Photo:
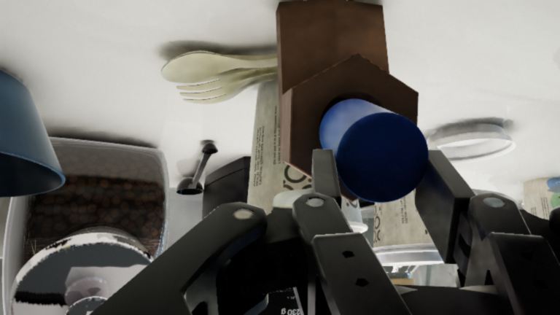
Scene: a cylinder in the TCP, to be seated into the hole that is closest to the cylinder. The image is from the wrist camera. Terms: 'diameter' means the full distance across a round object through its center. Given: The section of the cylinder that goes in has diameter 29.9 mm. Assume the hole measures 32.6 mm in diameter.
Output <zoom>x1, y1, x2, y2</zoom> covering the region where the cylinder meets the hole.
<zoom>280, 60, 470, 250</zoom>
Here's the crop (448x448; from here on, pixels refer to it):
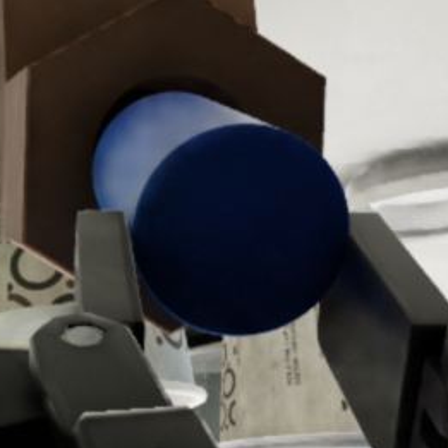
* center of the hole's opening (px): [176, 160]
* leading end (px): [171, 171]
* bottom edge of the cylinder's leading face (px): [169, 249]
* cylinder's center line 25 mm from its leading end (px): [195, 192]
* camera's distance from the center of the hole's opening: 22.4 cm
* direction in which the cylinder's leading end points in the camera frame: [-0.01, -0.19, 0.98]
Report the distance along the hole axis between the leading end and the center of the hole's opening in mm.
Unclear when looking along the axis: probably 1 to 25 mm. A look from the side would help.
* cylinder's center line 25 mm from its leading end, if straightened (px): [209, 169]
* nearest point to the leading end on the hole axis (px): [184, 159]
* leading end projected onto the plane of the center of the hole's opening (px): [164, 171]
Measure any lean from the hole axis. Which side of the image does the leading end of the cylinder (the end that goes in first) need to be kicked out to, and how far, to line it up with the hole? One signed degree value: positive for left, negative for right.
5°
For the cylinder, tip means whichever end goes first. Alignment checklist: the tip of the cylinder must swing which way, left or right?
left
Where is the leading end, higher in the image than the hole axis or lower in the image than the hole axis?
lower
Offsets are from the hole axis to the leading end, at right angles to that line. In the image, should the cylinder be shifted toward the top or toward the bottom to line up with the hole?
Toward the top
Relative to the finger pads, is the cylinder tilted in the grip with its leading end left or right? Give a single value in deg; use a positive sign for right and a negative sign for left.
-2
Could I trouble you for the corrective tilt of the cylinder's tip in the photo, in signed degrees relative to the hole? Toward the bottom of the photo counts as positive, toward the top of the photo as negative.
+9°
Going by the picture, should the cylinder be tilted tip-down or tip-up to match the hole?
tip-down
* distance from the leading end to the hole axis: 3.3 mm
